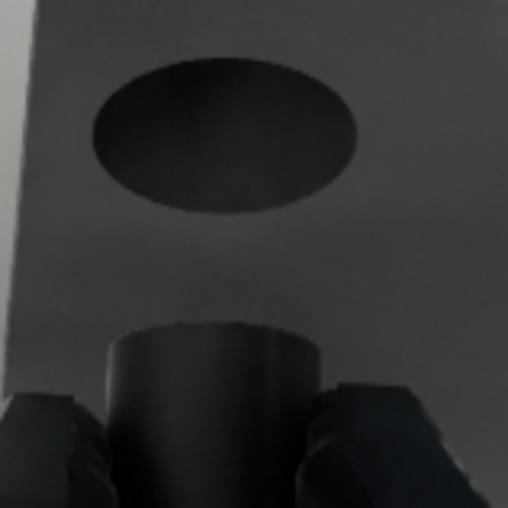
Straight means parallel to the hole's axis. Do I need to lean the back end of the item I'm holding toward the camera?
Yes.

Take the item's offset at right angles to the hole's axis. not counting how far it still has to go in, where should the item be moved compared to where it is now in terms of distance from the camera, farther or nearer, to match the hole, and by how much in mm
nearer, 3 mm

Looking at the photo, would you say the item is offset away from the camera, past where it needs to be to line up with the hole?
Yes

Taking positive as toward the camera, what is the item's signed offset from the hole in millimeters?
-3 mm
